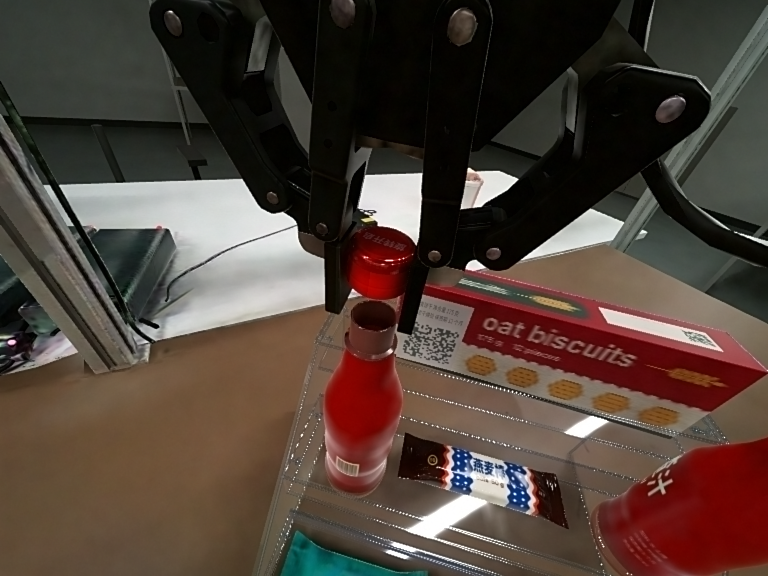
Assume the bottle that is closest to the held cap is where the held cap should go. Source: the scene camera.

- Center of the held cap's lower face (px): (378, 278)
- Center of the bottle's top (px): (374, 314)
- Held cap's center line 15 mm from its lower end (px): (382, 250)
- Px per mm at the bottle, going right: 2.0
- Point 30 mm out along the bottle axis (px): (380, 264)
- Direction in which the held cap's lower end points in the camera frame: [-0.13, 0.74, 0.66]
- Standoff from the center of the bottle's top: 24.7 mm
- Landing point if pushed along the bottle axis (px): (373, 318)
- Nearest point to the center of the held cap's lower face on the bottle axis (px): (379, 274)
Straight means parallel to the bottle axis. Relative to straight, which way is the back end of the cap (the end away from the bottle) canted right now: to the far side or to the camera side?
Camera side
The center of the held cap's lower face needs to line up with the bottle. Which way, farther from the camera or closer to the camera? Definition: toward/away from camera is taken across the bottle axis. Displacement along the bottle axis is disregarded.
Farther
